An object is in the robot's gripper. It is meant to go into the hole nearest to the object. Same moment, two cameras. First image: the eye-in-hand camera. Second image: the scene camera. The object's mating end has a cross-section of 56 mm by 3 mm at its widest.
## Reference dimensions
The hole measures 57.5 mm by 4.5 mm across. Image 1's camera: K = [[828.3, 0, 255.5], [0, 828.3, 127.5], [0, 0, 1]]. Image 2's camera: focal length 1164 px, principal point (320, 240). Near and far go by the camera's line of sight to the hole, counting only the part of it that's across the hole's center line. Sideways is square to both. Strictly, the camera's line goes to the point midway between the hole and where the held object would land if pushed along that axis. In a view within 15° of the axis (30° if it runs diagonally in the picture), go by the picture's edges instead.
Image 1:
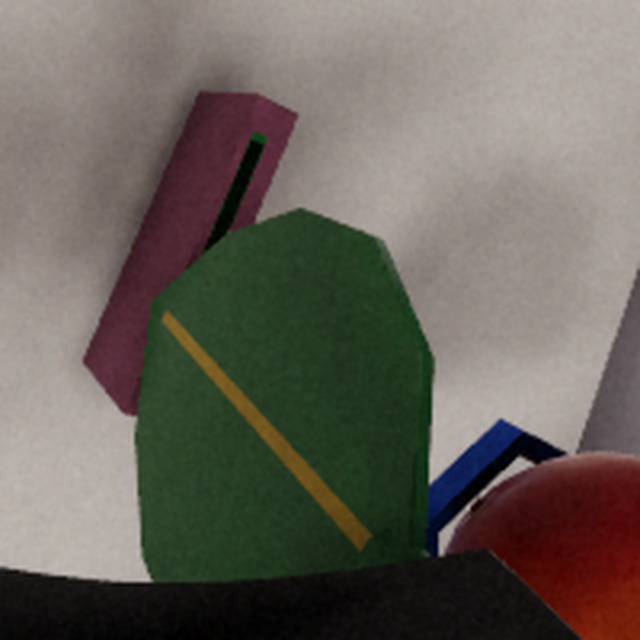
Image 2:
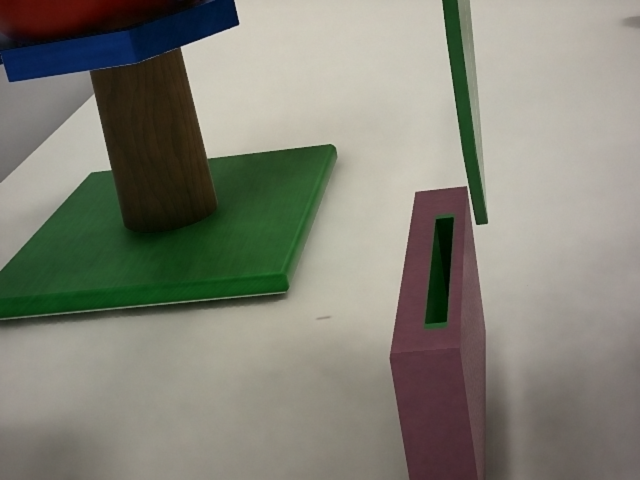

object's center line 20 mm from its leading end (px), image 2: (473, 144)
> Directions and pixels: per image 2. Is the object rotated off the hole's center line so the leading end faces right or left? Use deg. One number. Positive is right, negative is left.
-1
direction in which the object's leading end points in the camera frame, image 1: [-0.39, -0.13, 0.91]
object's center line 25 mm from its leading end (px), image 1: (186, 336)
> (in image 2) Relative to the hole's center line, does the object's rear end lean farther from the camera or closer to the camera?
farther
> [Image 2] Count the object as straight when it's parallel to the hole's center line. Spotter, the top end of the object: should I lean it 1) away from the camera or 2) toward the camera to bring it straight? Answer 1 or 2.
2
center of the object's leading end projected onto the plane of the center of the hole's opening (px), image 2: (482, 225)
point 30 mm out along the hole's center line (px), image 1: (266, 262)
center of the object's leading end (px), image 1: (156, 302)
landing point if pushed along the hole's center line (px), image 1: (155, 301)
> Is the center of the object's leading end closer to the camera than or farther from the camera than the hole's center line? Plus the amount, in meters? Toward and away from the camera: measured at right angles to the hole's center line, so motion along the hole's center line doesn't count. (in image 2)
0.0204 m farther
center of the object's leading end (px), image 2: (482, 224)
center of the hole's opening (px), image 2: (440, 265)
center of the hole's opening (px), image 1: (216, 239)
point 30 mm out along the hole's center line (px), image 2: (423, 140)
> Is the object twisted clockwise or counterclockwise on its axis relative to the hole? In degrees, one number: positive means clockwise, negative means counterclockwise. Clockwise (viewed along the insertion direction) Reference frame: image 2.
0
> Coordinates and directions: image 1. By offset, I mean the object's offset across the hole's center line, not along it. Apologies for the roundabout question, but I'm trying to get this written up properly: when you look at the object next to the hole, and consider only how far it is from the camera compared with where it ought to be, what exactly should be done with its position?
Move it farther from the camera
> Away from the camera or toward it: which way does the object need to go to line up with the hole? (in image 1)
away
